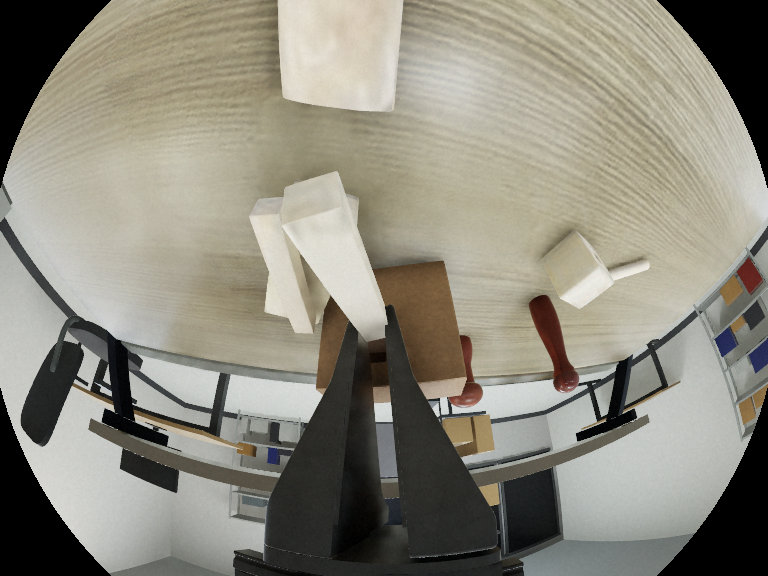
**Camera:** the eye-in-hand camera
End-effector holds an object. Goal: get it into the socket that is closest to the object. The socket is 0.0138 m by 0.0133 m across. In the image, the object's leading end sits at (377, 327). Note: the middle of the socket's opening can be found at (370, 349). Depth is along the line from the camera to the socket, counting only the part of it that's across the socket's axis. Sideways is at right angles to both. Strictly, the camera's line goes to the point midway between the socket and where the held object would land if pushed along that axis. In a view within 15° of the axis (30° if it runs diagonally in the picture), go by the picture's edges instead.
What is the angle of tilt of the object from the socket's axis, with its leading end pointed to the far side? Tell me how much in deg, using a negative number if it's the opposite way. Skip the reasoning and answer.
12

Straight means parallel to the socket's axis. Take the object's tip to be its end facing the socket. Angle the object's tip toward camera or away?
toward

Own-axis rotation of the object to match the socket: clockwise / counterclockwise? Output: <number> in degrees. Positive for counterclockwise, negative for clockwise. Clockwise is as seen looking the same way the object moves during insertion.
-8

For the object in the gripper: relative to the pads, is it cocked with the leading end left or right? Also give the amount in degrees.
0 degrees

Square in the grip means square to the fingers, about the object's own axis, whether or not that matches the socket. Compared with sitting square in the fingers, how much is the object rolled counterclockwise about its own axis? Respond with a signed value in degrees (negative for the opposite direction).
8

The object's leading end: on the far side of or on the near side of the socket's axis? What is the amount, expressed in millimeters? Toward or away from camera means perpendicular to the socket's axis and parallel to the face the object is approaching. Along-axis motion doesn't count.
2.9 mm to the near side

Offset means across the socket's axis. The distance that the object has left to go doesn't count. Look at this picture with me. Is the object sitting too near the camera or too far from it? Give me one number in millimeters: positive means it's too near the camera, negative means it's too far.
+2.9 mm
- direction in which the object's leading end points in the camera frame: [0.14, 0.44, 0.89]
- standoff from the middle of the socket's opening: 20.0 mm
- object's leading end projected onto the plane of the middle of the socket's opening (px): (385, 349)
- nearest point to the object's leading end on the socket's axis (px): (360, 327)
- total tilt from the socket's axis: 12 degrees
